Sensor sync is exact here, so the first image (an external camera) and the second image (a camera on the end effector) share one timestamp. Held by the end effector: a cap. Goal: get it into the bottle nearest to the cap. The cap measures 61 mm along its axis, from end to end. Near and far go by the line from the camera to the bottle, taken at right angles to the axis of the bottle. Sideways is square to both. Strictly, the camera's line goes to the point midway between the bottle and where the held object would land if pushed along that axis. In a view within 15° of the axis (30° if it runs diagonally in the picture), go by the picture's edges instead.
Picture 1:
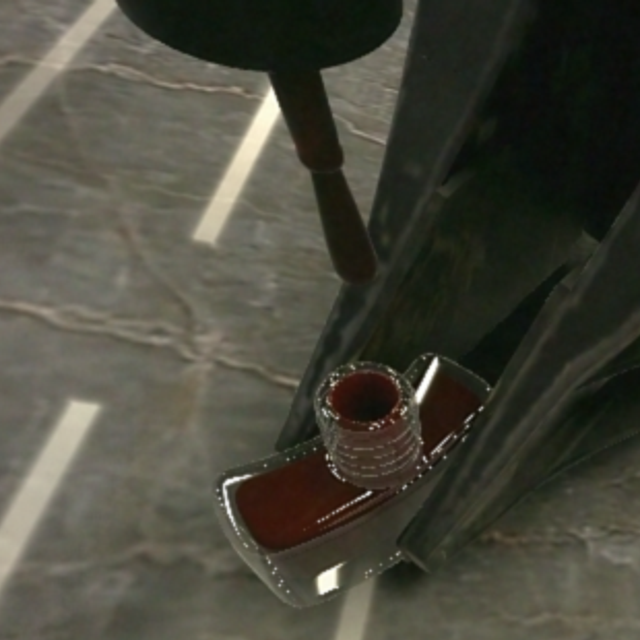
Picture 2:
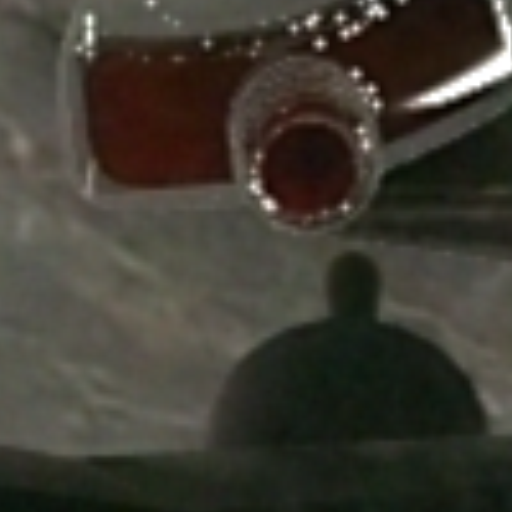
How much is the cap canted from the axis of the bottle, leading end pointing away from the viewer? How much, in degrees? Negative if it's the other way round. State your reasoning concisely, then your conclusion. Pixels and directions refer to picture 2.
If it were straight, the cap would be seen about 23° from end-on
It's seen about 22° from end-on
Its back end leans 23 - 22 = 1° toward the viewer, so its leading end points away from the viewer
So: 1

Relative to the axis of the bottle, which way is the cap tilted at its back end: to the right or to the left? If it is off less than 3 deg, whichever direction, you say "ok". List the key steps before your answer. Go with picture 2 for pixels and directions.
Leading end at (352, 271)
20 mm back along its center line: (347, 406)
If it were straight, that would be at (382, 407)
The difference has a component of 33.6 px to the left
At about 17.92 px/mm, that's 33.6 / 17.92 = 1.9 mm
Its back end leans asin(1.9 / 20) = 5° that way, so its leading end points to the right
So: Left

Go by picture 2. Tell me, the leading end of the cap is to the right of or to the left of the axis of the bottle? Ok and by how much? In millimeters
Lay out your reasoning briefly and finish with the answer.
Leading end at (352, 271), bottle at (308, 169)
Gap along the axis ≈ 21.0 mm
Pushed straight in, it lands at (330, 167)
Its miss has a component of 22.0 px to the right
Scale that way ≈ 12.91 px/mm
Offset = 22.0 / 12.91 = 1.7 mm
So: 1.7 mm right
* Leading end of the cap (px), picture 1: (358, 274)
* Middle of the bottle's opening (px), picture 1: (365, 396)
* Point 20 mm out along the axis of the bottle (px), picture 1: (342, 286)
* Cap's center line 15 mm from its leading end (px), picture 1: (314, 137)
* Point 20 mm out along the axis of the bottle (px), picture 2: (326, 267)
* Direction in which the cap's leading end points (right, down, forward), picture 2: [0.01, -0.48, 0.88]
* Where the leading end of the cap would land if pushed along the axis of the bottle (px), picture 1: (378, 391)

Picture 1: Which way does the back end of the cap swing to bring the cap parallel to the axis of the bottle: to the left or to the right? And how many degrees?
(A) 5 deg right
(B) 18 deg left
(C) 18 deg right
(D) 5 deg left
A

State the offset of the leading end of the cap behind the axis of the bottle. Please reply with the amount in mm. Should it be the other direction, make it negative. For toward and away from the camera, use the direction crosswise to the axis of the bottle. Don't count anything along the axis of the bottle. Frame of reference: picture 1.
0.6
